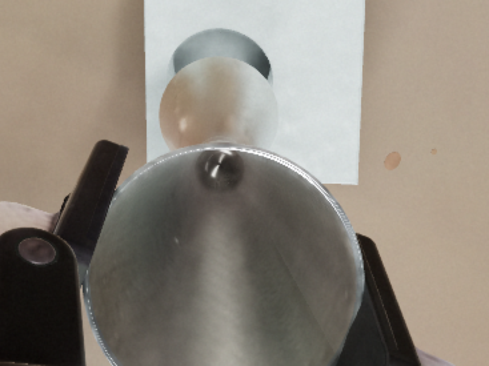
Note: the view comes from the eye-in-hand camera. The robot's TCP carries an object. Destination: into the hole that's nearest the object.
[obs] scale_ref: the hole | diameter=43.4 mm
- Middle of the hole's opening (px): [219, 80]
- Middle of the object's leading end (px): [218, 115]
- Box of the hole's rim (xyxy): [166, 28, 273, 130]
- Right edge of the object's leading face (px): [278, 123]
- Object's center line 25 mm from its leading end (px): [219, 135]
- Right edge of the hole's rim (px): [272, 87]
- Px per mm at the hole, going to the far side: 2.4
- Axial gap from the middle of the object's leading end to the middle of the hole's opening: 35.1 mm
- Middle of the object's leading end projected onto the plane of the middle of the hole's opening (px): [222, 83]
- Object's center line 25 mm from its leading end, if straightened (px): [215, 145]

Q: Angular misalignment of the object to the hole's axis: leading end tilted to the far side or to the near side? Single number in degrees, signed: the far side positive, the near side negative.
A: 8

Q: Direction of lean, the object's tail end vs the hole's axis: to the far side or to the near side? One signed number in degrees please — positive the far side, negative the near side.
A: -8

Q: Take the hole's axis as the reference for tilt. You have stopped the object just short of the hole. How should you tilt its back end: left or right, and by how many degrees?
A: Left, 2°

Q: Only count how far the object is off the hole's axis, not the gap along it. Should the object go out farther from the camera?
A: No

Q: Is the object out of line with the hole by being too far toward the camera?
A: No

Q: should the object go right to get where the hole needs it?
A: no
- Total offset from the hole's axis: 1.8 mm
